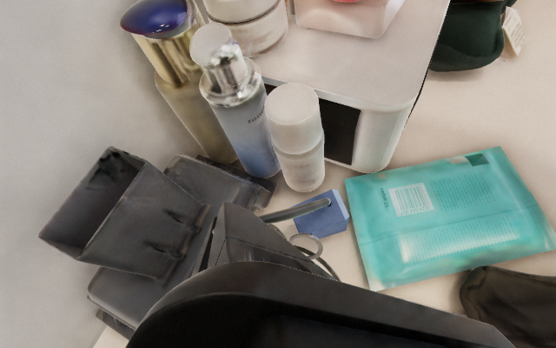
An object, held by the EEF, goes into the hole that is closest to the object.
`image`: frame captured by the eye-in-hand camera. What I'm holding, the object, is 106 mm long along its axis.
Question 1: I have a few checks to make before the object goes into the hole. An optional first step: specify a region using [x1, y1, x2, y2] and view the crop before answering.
[280, 160, 380, 260]
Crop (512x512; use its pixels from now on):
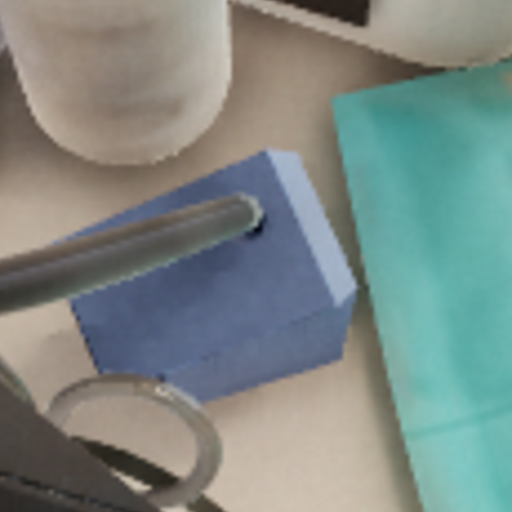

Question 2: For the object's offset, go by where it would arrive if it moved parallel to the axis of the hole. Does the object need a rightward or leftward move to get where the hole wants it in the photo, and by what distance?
Leftward, 1.4 mm

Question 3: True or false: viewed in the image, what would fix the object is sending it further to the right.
False

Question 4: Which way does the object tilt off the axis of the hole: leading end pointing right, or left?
Right

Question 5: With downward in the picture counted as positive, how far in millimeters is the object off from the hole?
-1.0 mm

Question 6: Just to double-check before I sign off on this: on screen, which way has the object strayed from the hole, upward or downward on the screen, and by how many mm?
Upward, 1.0 mm

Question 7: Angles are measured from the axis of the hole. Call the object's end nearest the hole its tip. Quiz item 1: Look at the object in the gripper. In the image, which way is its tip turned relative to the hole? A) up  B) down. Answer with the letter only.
A

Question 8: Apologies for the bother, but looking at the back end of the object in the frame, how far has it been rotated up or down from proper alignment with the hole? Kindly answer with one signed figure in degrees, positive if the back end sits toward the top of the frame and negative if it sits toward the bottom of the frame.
-4°

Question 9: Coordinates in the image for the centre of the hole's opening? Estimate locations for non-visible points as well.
(240, 218)

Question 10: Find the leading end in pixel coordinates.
(241, 212)

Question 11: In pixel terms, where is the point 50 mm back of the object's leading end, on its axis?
(68, 260)

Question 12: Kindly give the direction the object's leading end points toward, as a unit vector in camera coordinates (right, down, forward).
[0.49, -0.01, 0.87]

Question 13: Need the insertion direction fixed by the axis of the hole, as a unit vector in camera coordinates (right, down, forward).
[0.32, 0.07, 0.95]

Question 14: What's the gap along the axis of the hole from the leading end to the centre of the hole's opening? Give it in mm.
Can't tell exactly when looking along the axis: roughly 0 to 17 mm. A look from the side would help.

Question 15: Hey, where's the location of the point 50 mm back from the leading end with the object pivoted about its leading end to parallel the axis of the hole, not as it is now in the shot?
(162, 226)

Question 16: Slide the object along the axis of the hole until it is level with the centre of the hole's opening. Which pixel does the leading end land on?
(250, 211)
